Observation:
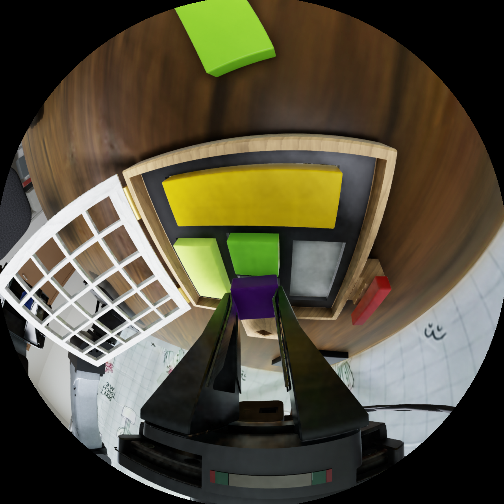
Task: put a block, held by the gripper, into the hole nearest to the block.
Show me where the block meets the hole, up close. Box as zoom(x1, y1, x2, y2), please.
zoom(200, 230, 310, 340)
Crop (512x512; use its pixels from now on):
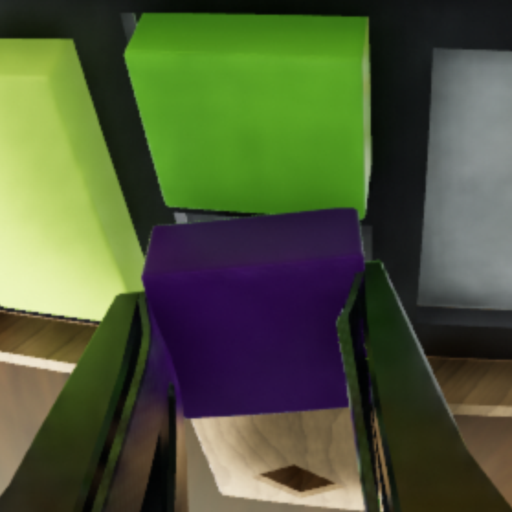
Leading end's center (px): [267, 292]
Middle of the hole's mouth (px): [279, 277]
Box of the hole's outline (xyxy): [172, 211, 372, 333]
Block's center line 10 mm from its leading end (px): [265, 342]
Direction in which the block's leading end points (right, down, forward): [0.05, -0.47, 0.88]
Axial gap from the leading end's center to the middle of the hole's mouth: 1.14 cm
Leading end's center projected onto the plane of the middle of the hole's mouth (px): [280, 228]
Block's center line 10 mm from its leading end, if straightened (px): [254, 353]
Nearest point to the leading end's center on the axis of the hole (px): [267, 338]

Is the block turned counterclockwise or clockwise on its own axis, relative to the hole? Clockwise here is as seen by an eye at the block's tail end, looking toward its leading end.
Counterclockwise

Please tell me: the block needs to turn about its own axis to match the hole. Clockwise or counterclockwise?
Clockwise

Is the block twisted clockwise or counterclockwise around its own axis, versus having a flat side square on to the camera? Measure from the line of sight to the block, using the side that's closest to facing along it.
Counterclockwise

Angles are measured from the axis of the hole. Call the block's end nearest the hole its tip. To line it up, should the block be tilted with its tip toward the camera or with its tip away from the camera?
Tilt it 16° with its tip toward the camera.

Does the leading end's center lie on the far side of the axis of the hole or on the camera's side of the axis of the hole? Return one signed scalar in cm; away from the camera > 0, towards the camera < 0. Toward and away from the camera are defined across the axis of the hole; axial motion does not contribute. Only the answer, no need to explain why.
-1.27

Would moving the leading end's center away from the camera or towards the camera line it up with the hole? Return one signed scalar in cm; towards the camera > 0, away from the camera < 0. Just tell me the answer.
-1.27
